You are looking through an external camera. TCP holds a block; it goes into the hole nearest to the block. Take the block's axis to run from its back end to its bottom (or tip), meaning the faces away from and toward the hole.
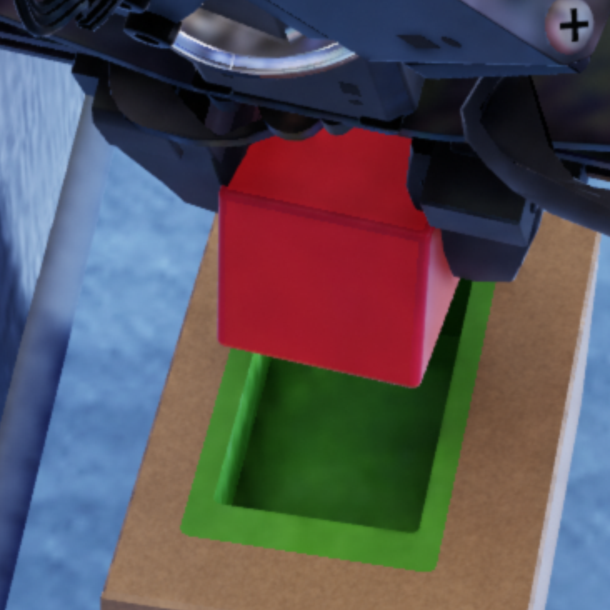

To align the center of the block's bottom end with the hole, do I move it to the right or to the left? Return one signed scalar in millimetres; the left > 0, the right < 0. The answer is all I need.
+2
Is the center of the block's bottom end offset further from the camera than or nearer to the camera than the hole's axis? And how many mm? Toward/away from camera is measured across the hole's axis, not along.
0 mm
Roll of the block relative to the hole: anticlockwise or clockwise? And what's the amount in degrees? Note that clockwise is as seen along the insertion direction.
Clockwise, 5.8°
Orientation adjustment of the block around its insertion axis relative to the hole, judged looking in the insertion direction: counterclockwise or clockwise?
counterclockwise
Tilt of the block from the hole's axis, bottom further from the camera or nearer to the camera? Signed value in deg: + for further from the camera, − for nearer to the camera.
+1.3
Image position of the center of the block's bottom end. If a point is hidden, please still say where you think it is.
(372, 229)
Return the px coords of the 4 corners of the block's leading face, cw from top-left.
(330, 79), (520, 119), (418, 393), (214, 347)
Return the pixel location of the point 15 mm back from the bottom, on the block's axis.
(376, 153)
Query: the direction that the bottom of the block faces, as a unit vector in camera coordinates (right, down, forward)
[-0.04, 0.71, 0.71]
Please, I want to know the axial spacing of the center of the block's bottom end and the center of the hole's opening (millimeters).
30 mm
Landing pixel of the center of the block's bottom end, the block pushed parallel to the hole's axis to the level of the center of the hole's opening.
(363, 375)
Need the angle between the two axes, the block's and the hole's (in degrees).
1.4°
